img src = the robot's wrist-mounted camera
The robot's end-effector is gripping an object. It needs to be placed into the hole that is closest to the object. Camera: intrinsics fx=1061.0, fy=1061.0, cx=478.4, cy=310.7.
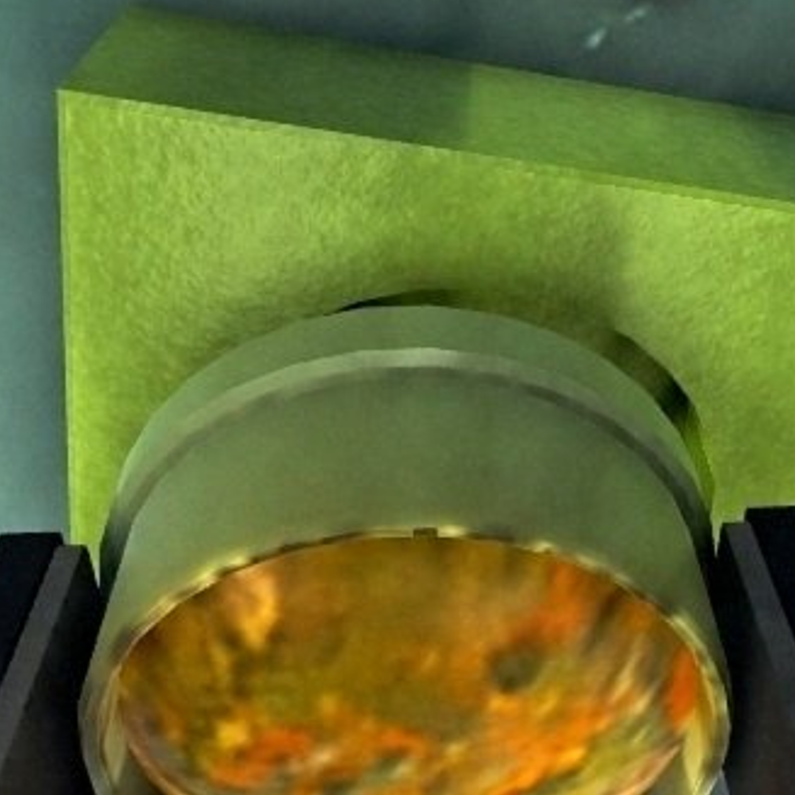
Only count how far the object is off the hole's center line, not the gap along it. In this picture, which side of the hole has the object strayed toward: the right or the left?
It has strayed toward the left.

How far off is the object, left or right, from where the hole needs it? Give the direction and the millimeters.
5.4 mm left

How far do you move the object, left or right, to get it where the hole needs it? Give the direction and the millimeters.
5.4 mm right

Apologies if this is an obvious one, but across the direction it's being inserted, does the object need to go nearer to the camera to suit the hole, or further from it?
further
